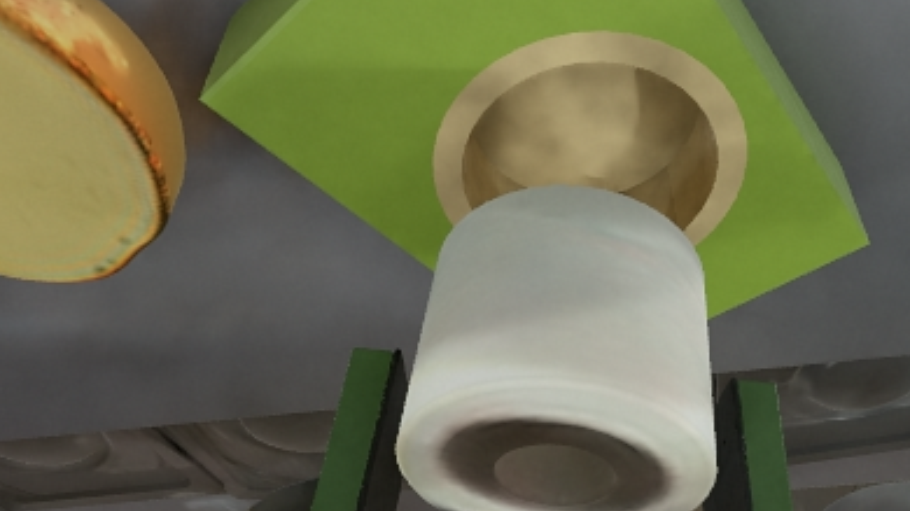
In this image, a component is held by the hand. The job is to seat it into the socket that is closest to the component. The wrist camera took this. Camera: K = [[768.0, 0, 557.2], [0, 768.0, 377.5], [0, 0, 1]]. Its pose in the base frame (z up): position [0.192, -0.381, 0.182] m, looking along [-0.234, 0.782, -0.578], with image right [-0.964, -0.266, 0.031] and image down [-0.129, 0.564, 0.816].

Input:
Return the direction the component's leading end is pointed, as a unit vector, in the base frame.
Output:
[-0.10, 0.00, -1.00]
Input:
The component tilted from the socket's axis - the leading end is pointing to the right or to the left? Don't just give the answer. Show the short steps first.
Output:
Leading end at [569, 288]
30 mm back along its center line: [560, 401]
If it were straight, that would be at [575, 404]
The difference has a component of 14.5 px to the left
At about 5.15 px/mm, that's 14.5 / 5.15 = 2.8 mm
Its tail end leans asin(2.8 / 30) = 5° that way, so its leading end points to the right
So: Right
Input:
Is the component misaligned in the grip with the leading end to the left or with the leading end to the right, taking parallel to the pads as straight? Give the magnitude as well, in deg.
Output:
0 deg
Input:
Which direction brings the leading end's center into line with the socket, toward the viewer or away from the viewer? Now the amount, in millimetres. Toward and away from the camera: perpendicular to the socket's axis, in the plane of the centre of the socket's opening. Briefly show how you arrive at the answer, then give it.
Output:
Leading end at [569, 288], socket at [589, 178]
Gap along the axis ≈ 36.4 mm
Pushed straight in, it lands at [563, 176]
Its miss has a component of 3.4 px toward the viewer
Scale that way ≈ 3.23 px/mm
Offset = 3.4 / 3.23 = 1.1 mm
So: Away, 1.1 mm
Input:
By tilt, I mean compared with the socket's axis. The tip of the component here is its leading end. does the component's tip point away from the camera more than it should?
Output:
yes
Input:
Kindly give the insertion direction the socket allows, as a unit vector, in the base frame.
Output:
[0.00, 0.00, -1.00]
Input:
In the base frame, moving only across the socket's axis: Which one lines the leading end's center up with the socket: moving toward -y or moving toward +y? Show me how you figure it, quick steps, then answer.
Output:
Move to the right ≈ 6.4 mm, along [-0.94, -0.34, 0.00]
Move away from the viewer ≈ 1.0 mm, along [-0.34, 0.94, 0.00]
y: 6.4 × -0.34 + 1.0 × 0.94 = -1.2 mm
So: -y
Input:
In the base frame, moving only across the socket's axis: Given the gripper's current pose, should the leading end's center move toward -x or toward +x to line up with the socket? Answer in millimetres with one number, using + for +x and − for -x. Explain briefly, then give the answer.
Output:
Move to the right ≈ 6.4 mm, along [-0.94, -0.34, 0.00]
Move away from the viewer ≈ 1.0 mm, along [-0.34, 0.94, 0.00]
x: 6.4 × -0.94 + 1.0 × -0.34 = -6.4 mm
So: -6.4
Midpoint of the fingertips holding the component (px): [562, 382]
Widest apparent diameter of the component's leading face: 267 px
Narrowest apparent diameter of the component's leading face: 187 px
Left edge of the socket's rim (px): [463, 188]
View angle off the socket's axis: 40 deg
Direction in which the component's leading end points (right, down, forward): [0.07, -0.80, 0.60]
